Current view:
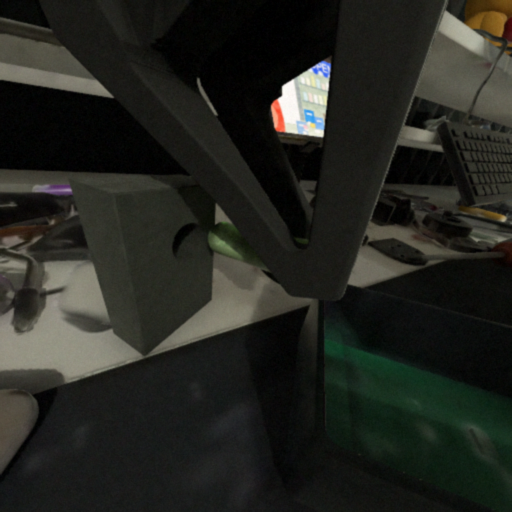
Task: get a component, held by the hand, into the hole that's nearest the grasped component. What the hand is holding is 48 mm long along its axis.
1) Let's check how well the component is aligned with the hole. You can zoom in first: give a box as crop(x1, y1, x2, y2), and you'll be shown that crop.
crop(130, 160, 270, 300)
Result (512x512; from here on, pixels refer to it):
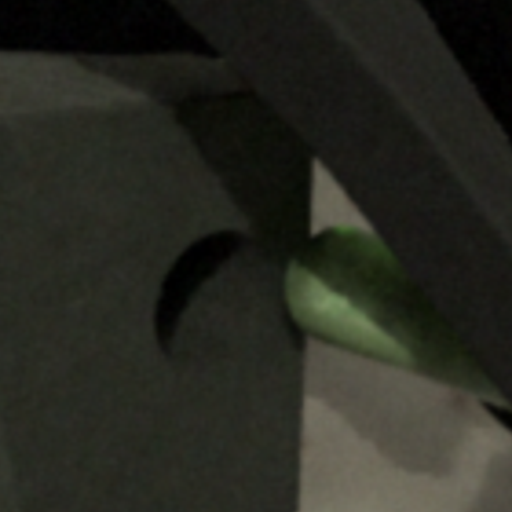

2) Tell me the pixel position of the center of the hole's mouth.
[218, 300]

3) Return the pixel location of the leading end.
[322, 278]

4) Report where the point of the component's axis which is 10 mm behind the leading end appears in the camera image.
[380, 295]

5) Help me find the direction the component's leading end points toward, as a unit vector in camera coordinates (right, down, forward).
[-0.75, -0.25, 0.61]

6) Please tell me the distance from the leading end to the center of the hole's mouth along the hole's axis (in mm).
5.1

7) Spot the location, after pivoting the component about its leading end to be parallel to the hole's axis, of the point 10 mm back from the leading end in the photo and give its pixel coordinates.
[393, 304]

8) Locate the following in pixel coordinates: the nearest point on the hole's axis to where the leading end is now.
[255, 315]

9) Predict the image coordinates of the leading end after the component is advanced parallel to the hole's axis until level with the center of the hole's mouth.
[287, 265]

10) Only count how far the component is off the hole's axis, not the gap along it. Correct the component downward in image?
Yes

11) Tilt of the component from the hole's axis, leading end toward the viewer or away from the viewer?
away

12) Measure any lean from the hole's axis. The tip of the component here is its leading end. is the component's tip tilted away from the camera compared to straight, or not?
yes

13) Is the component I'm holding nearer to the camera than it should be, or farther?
It's farther than it should be.

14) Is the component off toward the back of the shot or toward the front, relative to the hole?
Toward the back

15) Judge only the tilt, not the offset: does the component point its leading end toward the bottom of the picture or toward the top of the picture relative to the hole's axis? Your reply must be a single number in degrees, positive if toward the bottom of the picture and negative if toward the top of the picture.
2

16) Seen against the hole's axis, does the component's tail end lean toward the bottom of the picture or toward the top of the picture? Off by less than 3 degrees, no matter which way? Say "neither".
neither

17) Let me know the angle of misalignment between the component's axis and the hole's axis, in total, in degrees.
17
